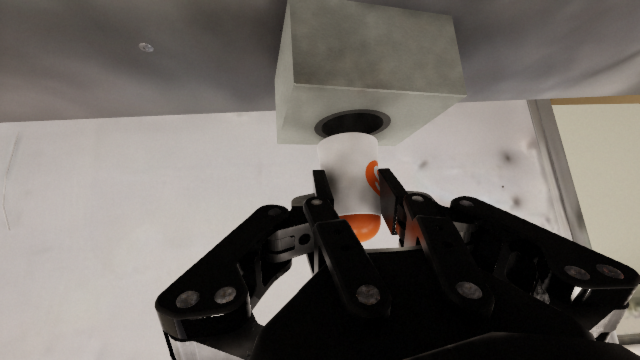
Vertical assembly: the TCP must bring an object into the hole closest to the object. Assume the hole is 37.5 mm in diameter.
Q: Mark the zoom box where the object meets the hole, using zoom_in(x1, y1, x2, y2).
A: zoom_in(290, 100, 470, 280)
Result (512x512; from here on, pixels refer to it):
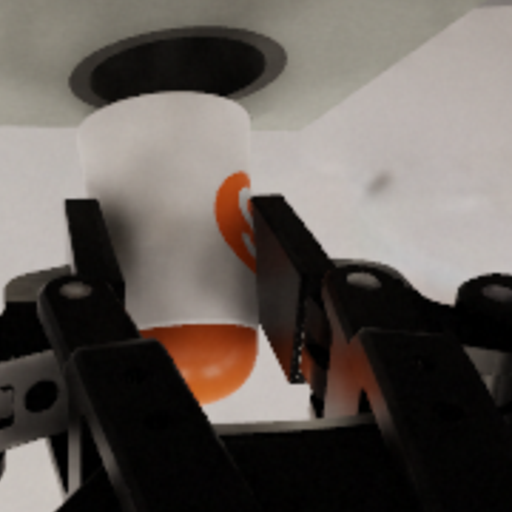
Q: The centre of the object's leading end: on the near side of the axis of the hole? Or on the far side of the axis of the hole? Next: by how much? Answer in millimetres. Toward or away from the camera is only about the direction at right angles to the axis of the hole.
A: 1.6 mm to the far side
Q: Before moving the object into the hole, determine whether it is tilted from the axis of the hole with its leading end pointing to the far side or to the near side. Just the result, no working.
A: far side
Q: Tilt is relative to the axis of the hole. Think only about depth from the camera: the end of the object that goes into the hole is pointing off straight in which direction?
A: Away from the camera
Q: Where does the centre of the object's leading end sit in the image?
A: (162, 131)
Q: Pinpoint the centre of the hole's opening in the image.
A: (176, 76)
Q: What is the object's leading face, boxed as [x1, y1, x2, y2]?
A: [76, 91, 249, 164]
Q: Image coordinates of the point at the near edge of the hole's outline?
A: (174, 38)
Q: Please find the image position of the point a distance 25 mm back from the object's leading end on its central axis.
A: (172, 244)
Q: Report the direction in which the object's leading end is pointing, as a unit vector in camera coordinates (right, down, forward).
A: [-0.05, -0.95, 0.31]
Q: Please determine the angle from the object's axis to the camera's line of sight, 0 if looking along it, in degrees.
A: 66
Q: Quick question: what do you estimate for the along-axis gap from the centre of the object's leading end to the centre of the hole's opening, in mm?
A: 11.4
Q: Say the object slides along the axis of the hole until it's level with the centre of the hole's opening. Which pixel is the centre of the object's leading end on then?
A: (157, 81)
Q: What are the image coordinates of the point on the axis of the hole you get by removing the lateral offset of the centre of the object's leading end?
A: (181, 127)
